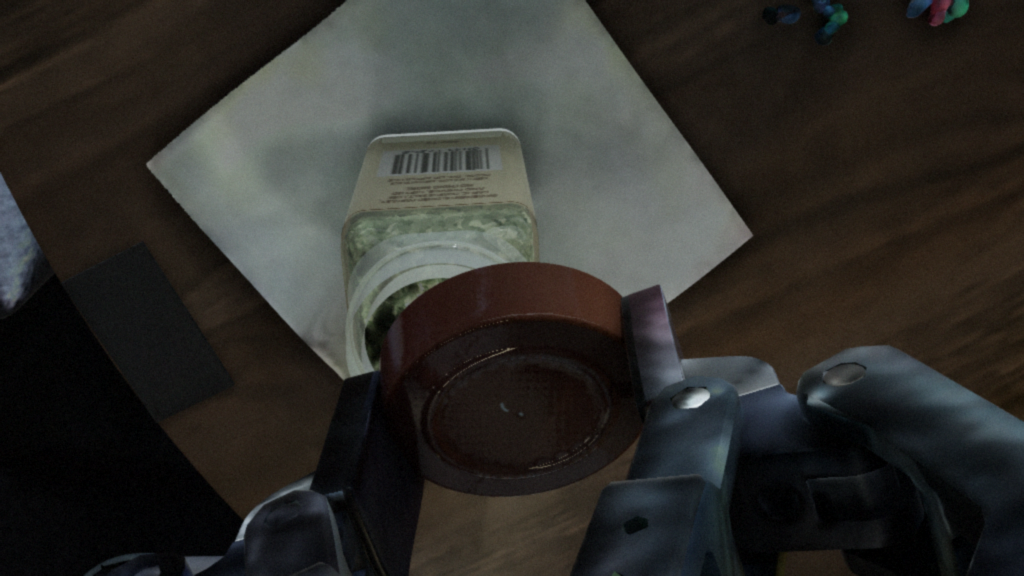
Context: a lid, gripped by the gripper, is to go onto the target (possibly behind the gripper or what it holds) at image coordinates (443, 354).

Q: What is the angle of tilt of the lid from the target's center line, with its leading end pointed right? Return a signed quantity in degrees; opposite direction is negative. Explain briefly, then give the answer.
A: Leading end at (511, 359)
10 mm back along its center line: (519, 404)
If it were straight, that would be at (514, 385)
The difference has a component of 4.8 px right
At about 6.16 px/mm, that's 4.8 / 6.16 = 0.8 mm
Its tail end leans asin(0.8 / 10) = 5° that way, so its leading end points left
Answer: -5

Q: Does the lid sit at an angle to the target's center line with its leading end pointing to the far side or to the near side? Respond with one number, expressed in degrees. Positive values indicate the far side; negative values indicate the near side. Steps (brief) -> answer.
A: Leading end at (511, 359)
10 mm back along its center line: (519, 404)
If it were straight, that would be at (514, 385)
The difference has a component of 21.4 px to the far side
At about 5.58 px/mm, that's 21.4 / 5.58 = 3.8 mm
Its tail end leans asin(3.8 / 10) = 22° that way, so its leading end points to the near side
Answer: -22

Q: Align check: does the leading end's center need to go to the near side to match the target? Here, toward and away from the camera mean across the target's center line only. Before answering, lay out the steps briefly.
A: Leading end at (511, 359), target at (443, 354)
Gap along the axis ≈ 28.2 mm
Pushed straight on, it lands at (505, 300)
Its miss has a component of 51.4 px to the near side
Scale that way ≈ 4.78 px/mm
Offset = 51.4 / 4.78 = 10.8 mm
Answer: no

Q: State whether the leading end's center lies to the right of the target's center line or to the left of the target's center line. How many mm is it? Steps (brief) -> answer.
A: Leading end at (511, 359), target at (443, 354)
Gap along the axis ≈ 28.2 mm
Pushed straight on, it lands at (505, 300)
Its miss has a component of 63.9 px right
Scale that way ≈ 5.17 px/mm
Offset = 63.9 / 5.17 = 12.4 mm
Answer: right, 12.4 mm
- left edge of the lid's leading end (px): (378, 372)
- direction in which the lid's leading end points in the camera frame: [-0.13, -0.68, 0.73]
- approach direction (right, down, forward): [-0.04, -0.35, 0.94]
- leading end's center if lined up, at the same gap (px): (441, 419)
